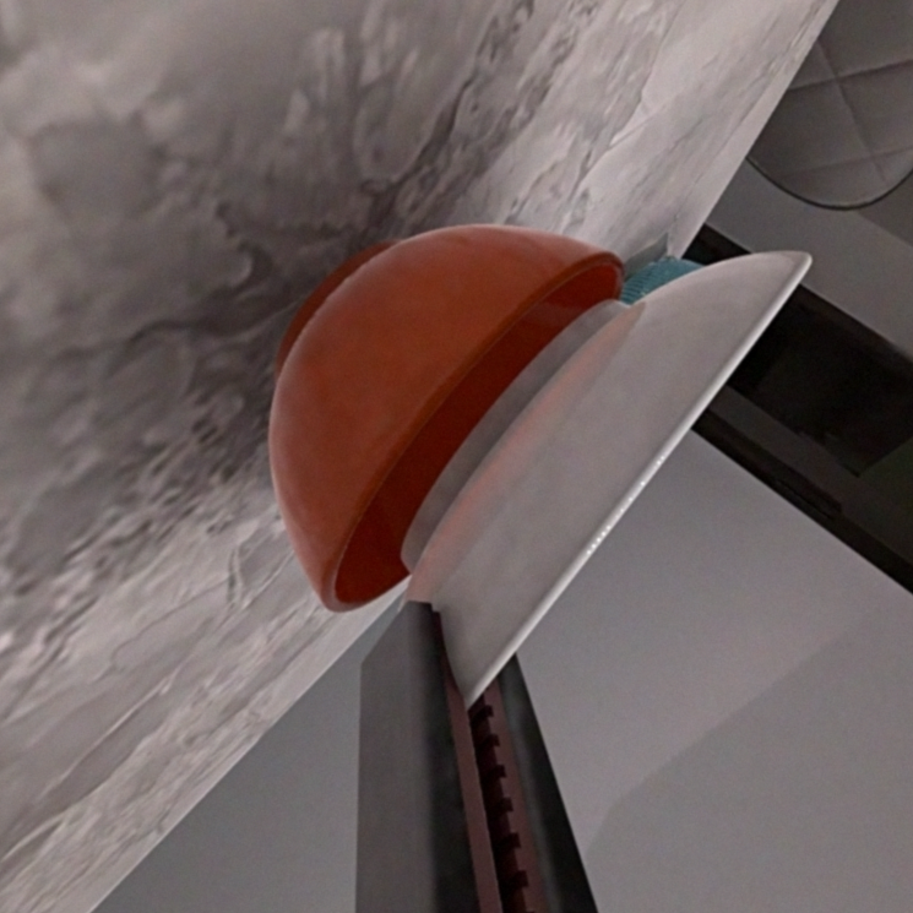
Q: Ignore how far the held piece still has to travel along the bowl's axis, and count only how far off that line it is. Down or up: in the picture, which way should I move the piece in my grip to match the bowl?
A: down
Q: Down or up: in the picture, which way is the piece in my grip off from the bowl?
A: up
